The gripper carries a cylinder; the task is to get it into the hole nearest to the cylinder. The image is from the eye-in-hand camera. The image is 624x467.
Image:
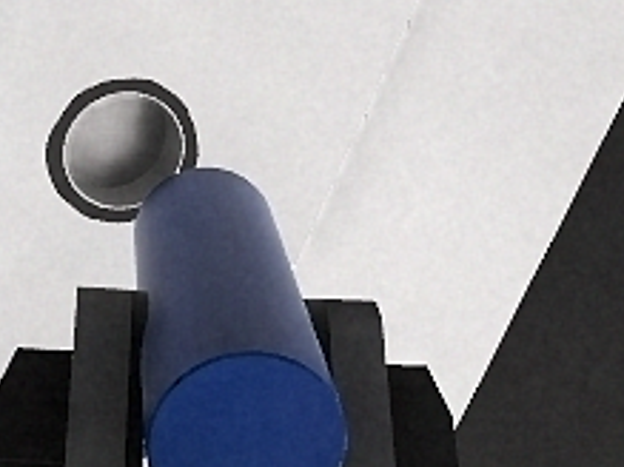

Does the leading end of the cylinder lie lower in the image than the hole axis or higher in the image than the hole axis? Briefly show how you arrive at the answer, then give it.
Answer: Leading end at (204,233), hole at (124,151)
Gap along the axis ≈ 39.9 mm
Pushed straight in, it lands at (118,129)
Its miss has a component of 22.6 px up in the image
Scale that way ≈ 6.77 px/mm
Offset = 22.6 / 6.77 = 3.3 mm
=> Higher
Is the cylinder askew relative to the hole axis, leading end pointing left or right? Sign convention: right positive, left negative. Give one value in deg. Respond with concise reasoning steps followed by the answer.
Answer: Leading end at (204,233)
30 mm back along its center line: (226,344)
If it were straight, that would be at (301,350)
The difference has a component of 72.1 px left
At about 10.26 px/mm, that's 72.1 / 10.26 = 7.0 mm
Its tail end leans asin(7.0 / 30) = 13° that way, so its leading end points right
=> 13
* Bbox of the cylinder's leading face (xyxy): [133, 165, 274, 298]
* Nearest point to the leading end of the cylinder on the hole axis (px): (211,259)
